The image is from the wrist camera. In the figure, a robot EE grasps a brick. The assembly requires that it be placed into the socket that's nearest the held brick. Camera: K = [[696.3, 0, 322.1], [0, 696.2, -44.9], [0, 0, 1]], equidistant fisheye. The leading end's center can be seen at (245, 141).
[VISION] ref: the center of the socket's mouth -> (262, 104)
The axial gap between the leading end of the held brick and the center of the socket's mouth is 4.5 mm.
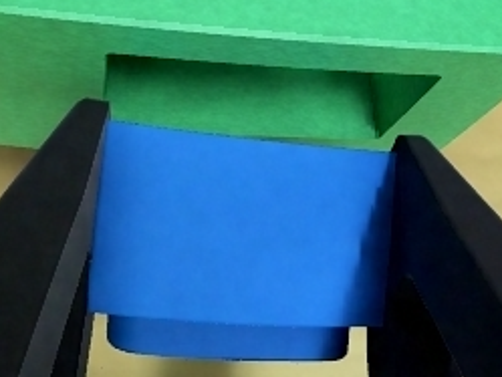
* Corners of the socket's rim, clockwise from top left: (104, 52), (444, 75), (378, 139), (101, 125)
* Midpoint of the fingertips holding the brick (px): (248, 156)
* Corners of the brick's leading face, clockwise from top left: (104, 118), (404, 152), (352, 155), (102, 125)
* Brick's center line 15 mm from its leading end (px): (233, 273)
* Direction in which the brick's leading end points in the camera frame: [0.08, -0.94, 0.32]
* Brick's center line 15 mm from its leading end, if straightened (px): (250, 274)
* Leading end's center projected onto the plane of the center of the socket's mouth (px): (244, 104)
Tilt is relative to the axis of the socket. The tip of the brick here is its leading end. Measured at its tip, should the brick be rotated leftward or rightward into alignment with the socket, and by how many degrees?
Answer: Leftward, 7°
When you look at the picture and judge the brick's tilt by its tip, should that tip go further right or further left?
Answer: The tip should go further left.
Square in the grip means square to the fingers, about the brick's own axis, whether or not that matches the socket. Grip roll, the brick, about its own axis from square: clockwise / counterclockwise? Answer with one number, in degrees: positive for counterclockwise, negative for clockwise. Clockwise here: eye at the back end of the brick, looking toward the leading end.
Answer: -6
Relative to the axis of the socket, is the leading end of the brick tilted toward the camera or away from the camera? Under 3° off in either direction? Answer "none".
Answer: Toward
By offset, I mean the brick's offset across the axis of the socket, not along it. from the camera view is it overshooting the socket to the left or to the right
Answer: to the left
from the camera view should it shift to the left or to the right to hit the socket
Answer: to the right
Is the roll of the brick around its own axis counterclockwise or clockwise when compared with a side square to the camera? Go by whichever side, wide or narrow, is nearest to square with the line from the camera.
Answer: Clockwise
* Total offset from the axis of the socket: 2.1 mm
